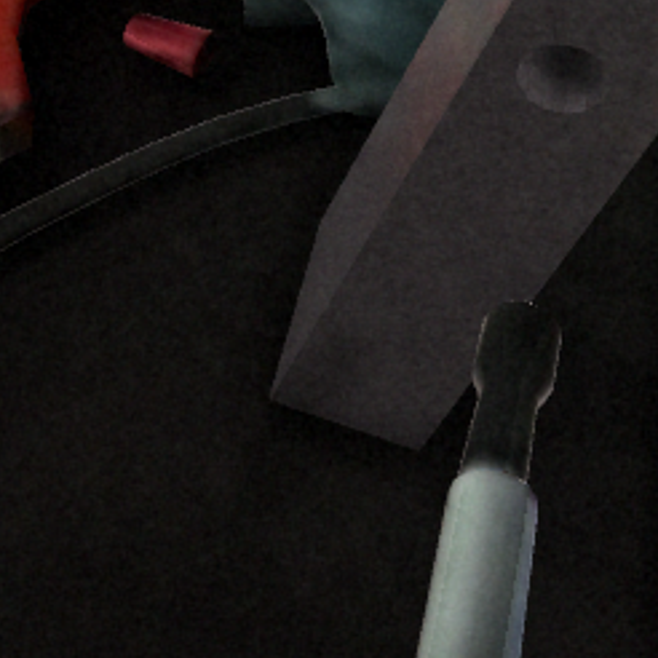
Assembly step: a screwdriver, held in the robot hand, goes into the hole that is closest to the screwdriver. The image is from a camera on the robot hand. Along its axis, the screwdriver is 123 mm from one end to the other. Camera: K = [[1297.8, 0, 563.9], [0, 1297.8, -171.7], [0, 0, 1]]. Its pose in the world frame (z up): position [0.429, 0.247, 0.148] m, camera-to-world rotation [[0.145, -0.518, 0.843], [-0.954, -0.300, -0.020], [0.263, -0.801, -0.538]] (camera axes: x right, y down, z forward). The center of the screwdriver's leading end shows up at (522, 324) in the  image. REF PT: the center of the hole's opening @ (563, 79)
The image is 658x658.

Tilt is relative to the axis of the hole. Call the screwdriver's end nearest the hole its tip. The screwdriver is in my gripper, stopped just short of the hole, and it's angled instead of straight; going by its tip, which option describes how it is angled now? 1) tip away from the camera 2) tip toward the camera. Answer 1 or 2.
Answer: 1
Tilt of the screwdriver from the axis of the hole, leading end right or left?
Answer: right
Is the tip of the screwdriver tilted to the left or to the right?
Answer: The tip is tilted to the right.
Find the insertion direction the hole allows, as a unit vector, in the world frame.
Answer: [1.00, 0.07, 0.00]
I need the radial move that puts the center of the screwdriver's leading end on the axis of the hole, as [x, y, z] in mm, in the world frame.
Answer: [0.1, -1.0, 0.2]
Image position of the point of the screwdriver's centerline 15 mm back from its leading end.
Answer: (493, 508)
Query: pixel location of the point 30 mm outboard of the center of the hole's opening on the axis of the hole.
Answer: (532, 368)
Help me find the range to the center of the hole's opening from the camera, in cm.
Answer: 12.2 cm
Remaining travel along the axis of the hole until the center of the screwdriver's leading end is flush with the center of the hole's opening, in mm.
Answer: 26.4 mm
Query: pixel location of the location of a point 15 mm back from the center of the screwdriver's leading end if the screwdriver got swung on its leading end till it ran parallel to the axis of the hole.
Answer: (499, 521)
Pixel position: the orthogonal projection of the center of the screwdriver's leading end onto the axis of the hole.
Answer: (536, 326)
